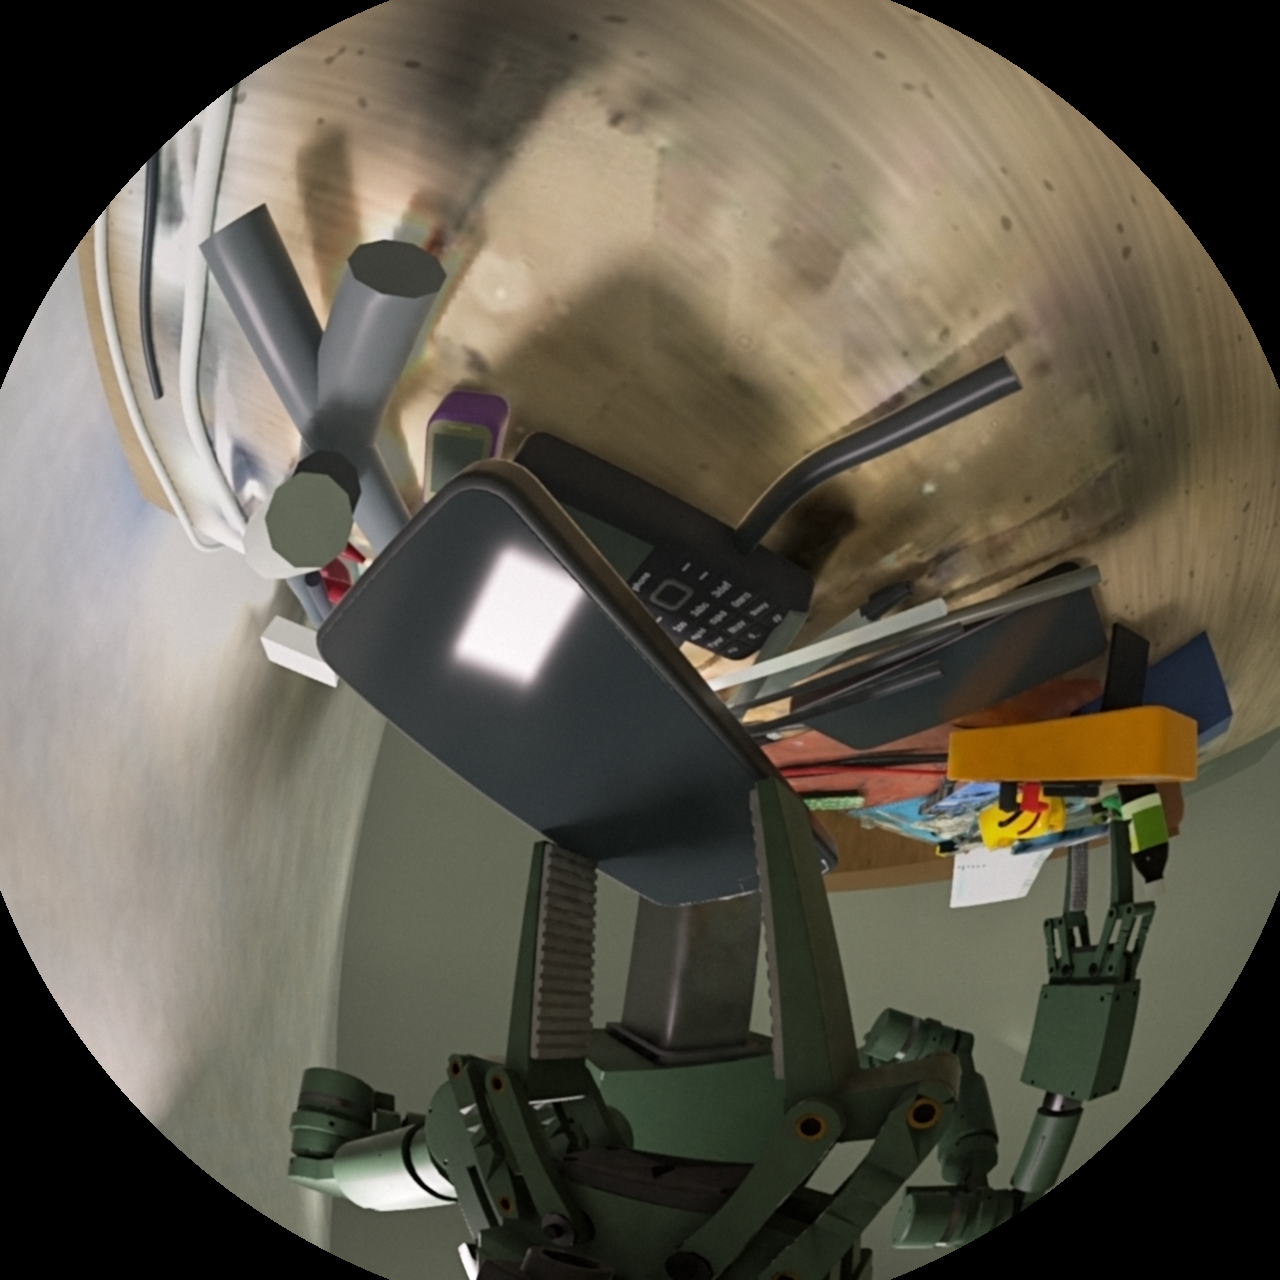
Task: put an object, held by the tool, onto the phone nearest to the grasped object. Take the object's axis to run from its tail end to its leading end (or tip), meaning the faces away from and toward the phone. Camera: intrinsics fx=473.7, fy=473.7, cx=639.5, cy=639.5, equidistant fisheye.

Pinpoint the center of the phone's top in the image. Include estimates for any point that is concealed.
x=640, y=581
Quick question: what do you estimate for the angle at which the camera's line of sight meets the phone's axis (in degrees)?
51 degrees
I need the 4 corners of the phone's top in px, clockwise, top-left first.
x=514, y=466, x=802, y=611, x=725, y=660, x=478, y=555
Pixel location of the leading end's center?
x=617, y=766
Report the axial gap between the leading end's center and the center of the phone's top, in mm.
64 mm
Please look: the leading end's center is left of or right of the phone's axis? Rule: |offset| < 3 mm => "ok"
ok
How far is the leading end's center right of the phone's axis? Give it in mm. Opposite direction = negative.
2
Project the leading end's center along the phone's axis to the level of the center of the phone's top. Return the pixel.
x=646, y=588
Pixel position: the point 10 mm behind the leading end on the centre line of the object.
x=612, y=795
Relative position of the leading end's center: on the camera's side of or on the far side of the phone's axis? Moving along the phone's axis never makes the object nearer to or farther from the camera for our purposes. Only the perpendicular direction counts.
far side
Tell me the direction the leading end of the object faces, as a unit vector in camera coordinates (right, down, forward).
[0.11, -0.62, 0.78]
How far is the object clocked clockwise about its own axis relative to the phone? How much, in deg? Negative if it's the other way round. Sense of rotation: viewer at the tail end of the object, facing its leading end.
22
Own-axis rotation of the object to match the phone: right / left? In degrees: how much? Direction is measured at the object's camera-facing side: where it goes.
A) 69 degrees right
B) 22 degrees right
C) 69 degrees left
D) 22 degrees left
D
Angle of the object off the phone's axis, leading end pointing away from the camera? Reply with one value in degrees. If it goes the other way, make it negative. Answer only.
19
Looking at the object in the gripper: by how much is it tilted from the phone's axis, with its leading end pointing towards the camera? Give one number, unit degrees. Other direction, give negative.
-19
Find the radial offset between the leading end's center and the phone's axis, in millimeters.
4 mm
